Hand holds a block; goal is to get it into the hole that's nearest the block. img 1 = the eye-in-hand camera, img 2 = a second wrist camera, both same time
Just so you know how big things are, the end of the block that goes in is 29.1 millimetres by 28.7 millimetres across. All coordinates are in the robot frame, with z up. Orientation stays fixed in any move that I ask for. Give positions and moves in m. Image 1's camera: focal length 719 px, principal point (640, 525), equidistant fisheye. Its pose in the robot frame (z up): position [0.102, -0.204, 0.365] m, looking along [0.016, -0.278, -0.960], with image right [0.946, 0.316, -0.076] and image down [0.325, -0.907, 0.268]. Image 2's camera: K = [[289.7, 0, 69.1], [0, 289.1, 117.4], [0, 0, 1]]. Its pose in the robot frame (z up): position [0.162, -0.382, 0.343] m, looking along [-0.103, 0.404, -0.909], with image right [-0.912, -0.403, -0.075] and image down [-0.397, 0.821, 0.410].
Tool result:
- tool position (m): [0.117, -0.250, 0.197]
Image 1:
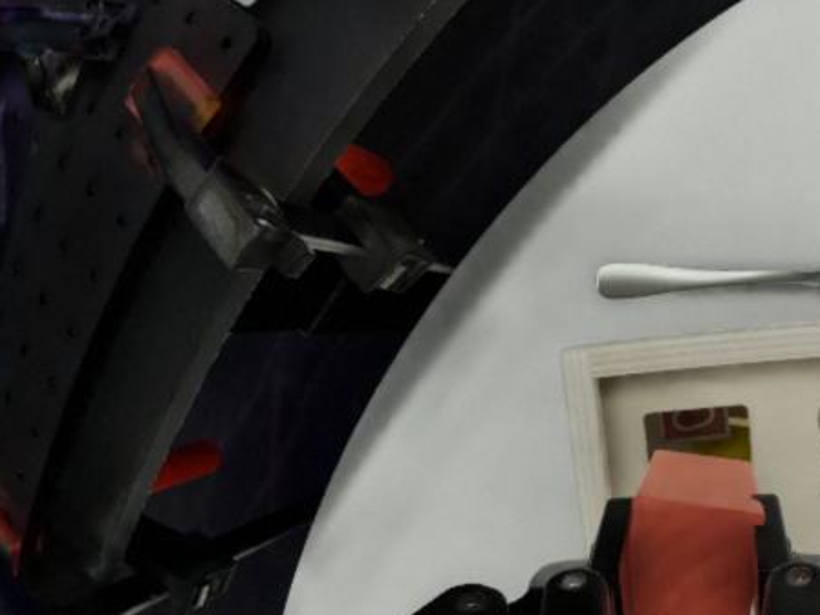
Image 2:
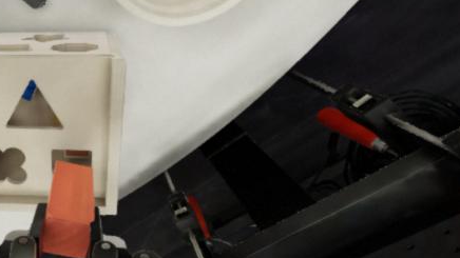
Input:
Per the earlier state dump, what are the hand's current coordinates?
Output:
[0.117, -0.250, 0.197]

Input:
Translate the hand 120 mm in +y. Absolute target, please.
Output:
[0.117, -0.130, 0.197]

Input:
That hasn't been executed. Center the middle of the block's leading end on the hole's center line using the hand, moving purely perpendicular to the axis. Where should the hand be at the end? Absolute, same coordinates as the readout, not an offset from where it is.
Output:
[0.115, -0.243, 0.197]
